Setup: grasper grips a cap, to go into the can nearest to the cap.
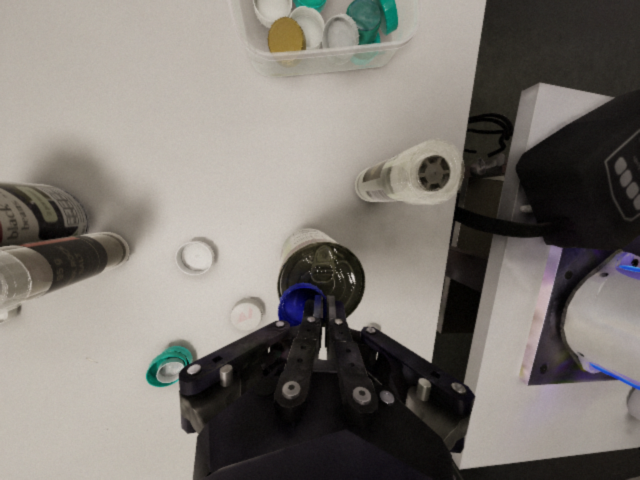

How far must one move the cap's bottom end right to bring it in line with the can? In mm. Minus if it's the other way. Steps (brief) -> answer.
Leading end at (302, 304), can at (322, 285)
Gap along the axis ≈ 1.6 mm
Pushed straight in, it lands at (302, 303)
Its miss has a component of 24.7 px left
Scale that way ≈ 1.21 px/mm
Offset = 24.7 / 1.21 = 20.4 mm
So: 20.4
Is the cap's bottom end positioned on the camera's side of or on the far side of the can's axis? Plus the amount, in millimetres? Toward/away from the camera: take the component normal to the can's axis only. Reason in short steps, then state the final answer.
Leading end at (302, 304), can at (322, 285)
Gap along the axis ≈ 1.6 mm
Pushed straight in, it lands at (302, 303)
Its miss has a component of 10.4 px away from the camera
Scale that way ≈ 1.12 px/mm
Offset = 10.4 / 1.12 = 9.3 mm
So: Far side, 9.3 mm
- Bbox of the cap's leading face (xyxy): [278, 282, 325, 326]
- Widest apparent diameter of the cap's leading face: 48 px
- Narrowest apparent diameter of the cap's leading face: 43 px
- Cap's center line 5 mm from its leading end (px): (303, 307)
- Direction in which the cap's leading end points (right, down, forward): [-0.16, -0.16, 0.97]
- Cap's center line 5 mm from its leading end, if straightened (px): (303, 307)
